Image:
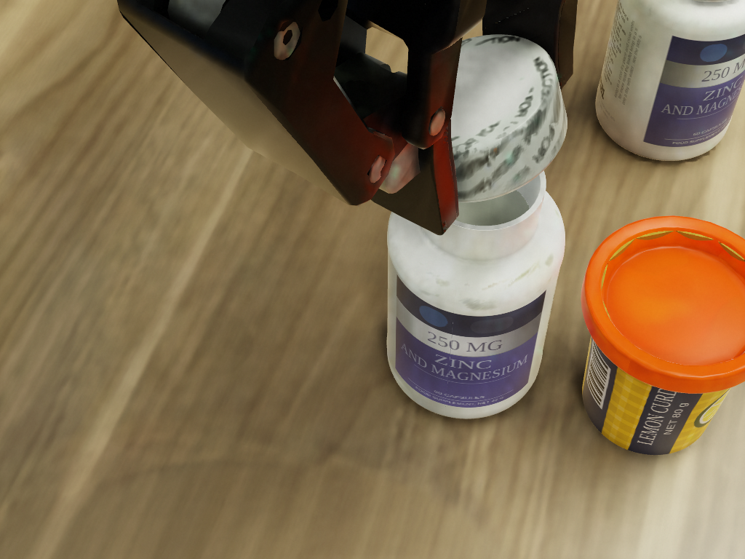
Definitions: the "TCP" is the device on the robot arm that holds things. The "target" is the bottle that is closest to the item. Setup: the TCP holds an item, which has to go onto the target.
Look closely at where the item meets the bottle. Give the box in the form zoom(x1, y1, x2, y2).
zoom(380, 40, 600, 260)
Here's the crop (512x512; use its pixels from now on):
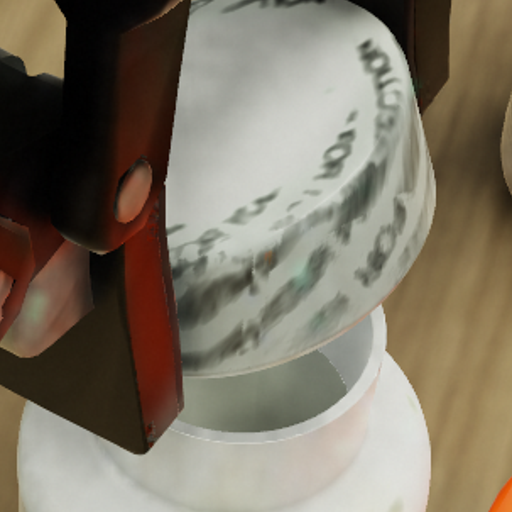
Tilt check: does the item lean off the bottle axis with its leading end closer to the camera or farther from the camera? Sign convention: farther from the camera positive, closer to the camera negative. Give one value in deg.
-5
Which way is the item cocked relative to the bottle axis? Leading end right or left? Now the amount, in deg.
right, 20°
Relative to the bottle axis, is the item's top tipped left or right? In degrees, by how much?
left, 20°
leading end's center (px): (248, 245)
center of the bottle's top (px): (236, 324)
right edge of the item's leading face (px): (438, 214)
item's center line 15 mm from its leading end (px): (207, 134)
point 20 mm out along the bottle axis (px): (250, 192)
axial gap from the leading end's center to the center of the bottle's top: 12 mm
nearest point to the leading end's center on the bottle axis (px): (245, 245)
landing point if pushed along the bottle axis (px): (240, 324)
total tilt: 21°
